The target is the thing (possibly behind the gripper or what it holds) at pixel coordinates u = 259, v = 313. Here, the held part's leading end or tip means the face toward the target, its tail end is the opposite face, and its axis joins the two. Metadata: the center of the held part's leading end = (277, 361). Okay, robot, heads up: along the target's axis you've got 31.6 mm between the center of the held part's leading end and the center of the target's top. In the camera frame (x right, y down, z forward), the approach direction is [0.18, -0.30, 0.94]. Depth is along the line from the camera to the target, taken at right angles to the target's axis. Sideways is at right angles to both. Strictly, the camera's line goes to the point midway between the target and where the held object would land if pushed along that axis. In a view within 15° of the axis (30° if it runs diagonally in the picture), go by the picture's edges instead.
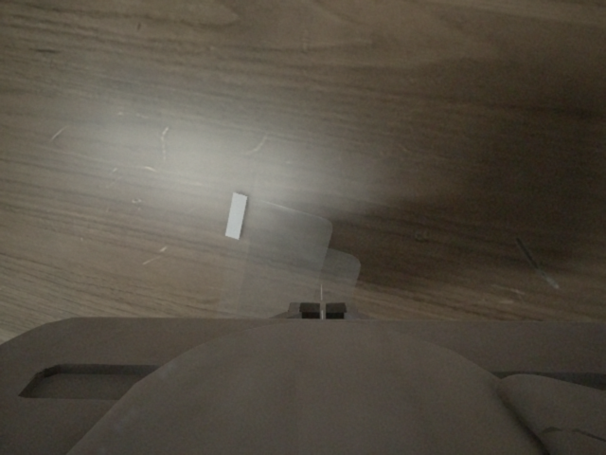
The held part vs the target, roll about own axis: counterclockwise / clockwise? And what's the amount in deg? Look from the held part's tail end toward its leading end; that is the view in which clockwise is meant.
counterclockwise, 1 degree
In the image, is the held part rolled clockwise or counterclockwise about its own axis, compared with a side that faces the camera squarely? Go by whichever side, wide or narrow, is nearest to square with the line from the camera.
counterclockwise
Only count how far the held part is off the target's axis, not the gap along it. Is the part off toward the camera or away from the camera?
away from the camera
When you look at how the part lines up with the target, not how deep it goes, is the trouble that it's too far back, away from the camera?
Yes
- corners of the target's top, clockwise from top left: (233, 191), (335, 220), (281, 414), (199, 386)
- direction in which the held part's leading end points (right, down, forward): [0.24, -0.25, 0.94]
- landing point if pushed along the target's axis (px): (289, 330)
